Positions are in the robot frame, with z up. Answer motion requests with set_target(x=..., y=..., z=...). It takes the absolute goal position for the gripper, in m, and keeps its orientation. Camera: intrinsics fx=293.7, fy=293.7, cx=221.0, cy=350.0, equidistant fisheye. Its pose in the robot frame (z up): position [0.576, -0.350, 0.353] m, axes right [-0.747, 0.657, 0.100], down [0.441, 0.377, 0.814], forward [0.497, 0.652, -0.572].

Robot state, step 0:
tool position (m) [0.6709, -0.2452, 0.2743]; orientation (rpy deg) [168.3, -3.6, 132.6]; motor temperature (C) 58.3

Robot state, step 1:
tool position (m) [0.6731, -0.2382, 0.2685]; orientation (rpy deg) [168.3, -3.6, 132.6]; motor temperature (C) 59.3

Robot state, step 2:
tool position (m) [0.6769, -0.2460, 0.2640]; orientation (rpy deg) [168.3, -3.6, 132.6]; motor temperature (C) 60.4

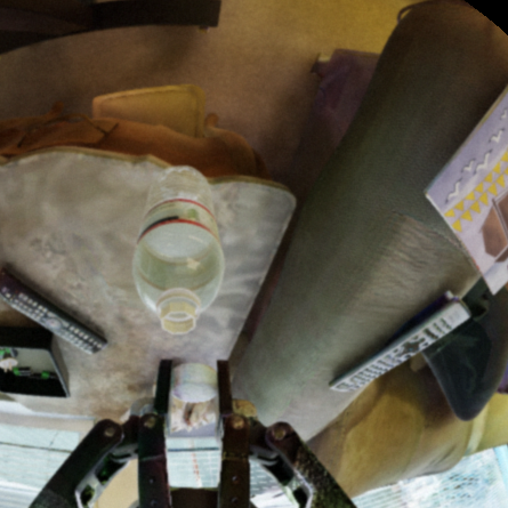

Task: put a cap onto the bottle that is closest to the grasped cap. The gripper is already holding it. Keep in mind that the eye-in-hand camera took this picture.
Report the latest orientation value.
[168.3, -3.6, 132.6]
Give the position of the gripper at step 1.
[0.6731, -0.2382, 0.2685]
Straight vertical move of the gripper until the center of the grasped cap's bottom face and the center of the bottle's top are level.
set_target(x=0.6769, y=-0.2460, z=0.2346)
